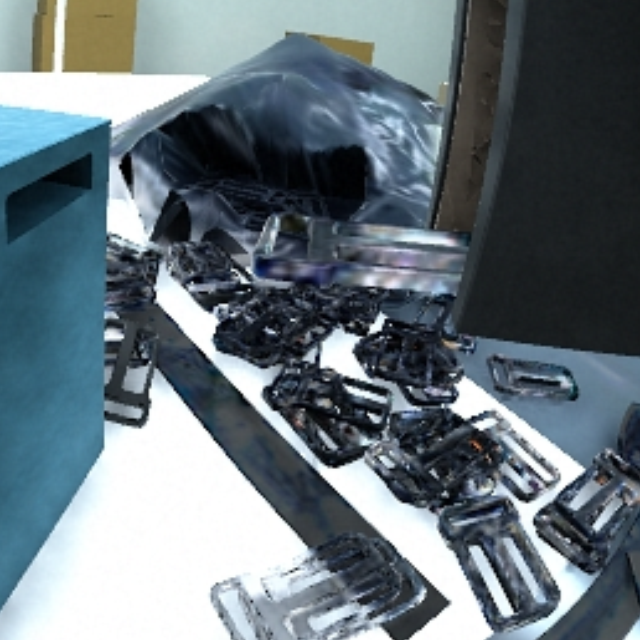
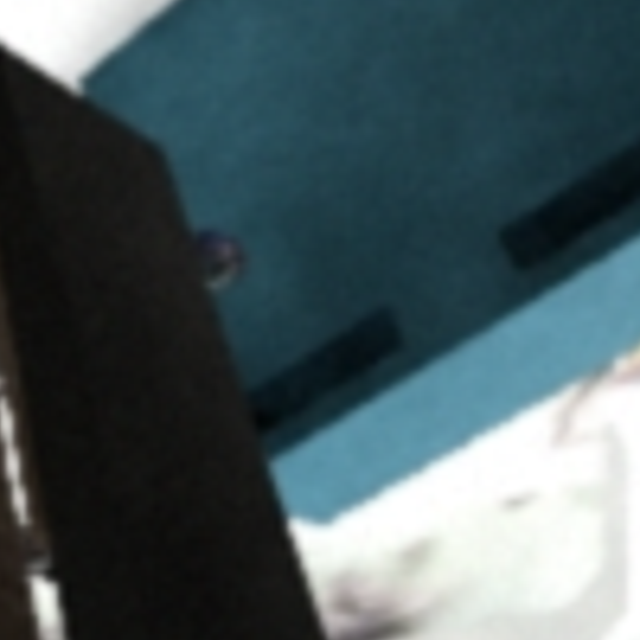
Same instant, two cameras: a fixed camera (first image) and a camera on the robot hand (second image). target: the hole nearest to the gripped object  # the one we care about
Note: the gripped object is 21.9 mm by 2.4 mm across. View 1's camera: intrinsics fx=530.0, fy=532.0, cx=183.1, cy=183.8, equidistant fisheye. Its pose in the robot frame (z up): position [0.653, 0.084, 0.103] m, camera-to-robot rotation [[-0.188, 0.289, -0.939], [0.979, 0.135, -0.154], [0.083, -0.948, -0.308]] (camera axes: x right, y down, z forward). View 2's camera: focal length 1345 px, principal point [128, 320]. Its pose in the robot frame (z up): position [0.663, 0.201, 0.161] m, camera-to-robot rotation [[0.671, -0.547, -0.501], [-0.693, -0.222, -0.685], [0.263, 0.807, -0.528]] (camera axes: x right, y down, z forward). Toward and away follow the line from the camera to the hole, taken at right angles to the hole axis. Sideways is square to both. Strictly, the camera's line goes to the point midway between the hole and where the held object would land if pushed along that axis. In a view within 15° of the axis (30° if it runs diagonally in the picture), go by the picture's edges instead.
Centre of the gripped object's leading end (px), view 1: [260, 239]
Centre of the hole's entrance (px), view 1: [54, 192]
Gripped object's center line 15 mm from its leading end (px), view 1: [370, 250]
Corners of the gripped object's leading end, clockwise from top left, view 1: [269, 210], [268, 225], [248, 276], [250, 257]
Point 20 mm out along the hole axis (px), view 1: [178, 216]
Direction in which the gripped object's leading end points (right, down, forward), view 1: [-0.96, -0.09, 0.25]
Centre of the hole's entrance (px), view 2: [317, 374]
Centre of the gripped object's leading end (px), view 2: [184, 300]
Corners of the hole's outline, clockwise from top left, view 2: [236, 400], [386, 303], [405, 345], [251, 442]
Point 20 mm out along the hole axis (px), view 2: [236, 335]
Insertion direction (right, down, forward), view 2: [0.62, 0.28, 0.73]
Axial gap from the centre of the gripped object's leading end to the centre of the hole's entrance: 3.21 cm
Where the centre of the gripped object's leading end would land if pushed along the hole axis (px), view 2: [321, 366]
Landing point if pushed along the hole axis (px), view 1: [51, 198]

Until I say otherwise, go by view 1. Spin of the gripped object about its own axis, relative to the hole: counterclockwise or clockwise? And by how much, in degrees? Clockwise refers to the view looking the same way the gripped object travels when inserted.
Clockwise, 4.3°

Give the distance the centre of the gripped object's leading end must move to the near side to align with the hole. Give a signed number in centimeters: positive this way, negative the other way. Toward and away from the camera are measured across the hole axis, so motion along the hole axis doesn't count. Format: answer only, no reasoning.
-0.06

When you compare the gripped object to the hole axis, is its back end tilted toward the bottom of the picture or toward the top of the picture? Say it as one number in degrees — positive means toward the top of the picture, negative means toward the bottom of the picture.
4.2

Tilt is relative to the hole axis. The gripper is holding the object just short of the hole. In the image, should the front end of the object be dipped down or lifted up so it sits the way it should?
up

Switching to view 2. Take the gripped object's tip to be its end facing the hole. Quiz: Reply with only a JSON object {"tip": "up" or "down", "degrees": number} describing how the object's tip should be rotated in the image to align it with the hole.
{"tip": "down", "degrees": 3.5}

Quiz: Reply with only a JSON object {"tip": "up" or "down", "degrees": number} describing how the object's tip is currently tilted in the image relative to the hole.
{"tip": "up", "degrees": 3.5}
